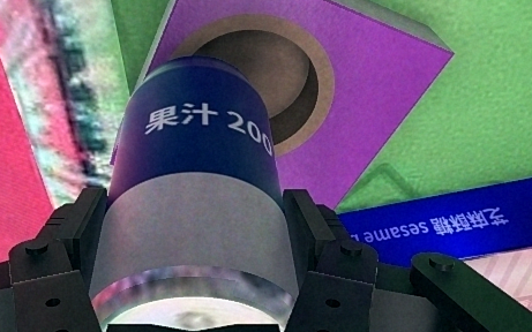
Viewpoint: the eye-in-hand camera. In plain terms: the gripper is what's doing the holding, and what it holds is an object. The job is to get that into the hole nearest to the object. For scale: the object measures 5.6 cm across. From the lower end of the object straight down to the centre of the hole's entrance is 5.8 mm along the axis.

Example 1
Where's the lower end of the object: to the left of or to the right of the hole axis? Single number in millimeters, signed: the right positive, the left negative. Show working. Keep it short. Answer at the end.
Leading end at (196, 107), hole at (247, 95)
Gap along the axis ≈ 5.8 mm
Pushed straight in, it lands at (196, 99)
Its miss has a component of 51.0 px to the left
Scale that way ≈ 2.4 px/mm
Offset = 51.0 / 2.4 = 21.2 mm
So: -21.2

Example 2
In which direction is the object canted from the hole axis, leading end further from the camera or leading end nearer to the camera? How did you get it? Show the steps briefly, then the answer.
Leading end at (196, 107)
50 mm back along its center line: (195, 199)
If it were straight, that would be at (195, 190)
The difference has a component of 9.1 px further from the camera
At about 2.29 px/mm, that's 9.1 / 2.29 = 4.0 mm
Its tail end leans asin(4.0 / 50) = 5° that way, so its leading end points nearer to the camera
So: nearer

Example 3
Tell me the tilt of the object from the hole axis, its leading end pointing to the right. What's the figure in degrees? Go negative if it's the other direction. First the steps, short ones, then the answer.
Leading end at (196, 107)
50 mm back along its center line: (195, 199)
If it were straight, that would be at (195, 190)
The difference has a component of 1.0 px to the left
At about 3.06 px/mm, that's 1.0 / 3.06 = 0.3 mm
Its tail end leans asin(0.3 / 50) = 0° that way
So: 0
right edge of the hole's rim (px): (318, 90)
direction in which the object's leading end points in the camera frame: [-0.01, -0.61, 0.79]
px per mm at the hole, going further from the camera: 2.1
